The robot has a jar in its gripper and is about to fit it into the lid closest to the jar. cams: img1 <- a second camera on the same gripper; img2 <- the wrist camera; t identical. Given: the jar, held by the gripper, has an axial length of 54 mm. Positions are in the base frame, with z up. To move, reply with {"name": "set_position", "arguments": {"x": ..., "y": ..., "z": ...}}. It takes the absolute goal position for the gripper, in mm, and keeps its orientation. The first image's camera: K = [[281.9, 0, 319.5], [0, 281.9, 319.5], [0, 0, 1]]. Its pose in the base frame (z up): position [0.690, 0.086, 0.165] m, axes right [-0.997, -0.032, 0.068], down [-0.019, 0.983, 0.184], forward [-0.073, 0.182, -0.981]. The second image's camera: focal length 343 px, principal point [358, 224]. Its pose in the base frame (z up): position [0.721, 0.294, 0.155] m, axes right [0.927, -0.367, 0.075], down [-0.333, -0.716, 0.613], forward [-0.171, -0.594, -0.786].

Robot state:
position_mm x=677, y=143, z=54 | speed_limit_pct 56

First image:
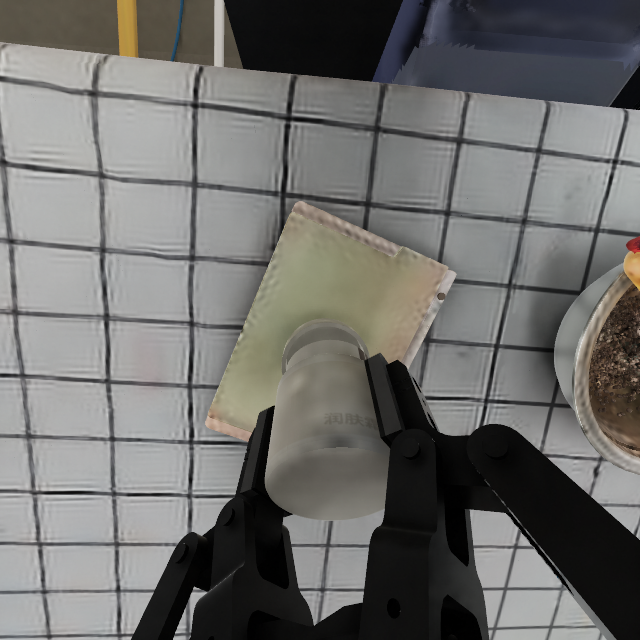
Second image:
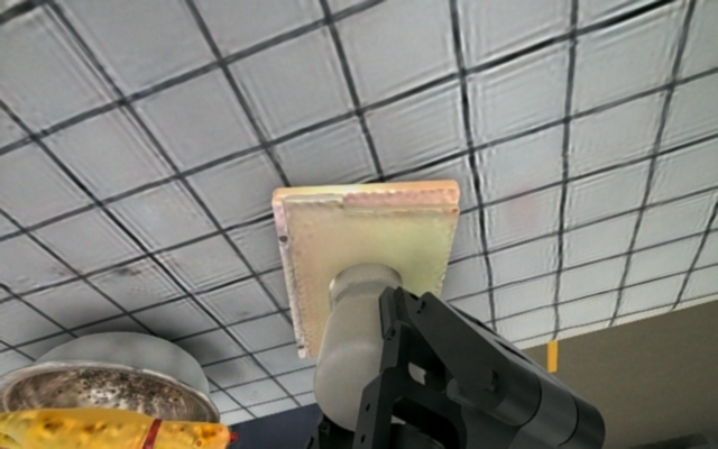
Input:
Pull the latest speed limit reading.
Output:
56%
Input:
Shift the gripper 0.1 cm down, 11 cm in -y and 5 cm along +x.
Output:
{"name": "set_position", "arguments": {"x": 727, "y": 33, "z": 53}}
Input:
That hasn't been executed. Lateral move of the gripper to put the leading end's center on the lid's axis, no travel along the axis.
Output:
{"name": "set_position", "arguments": {"x": 677, "y": 143, "z": 54}}
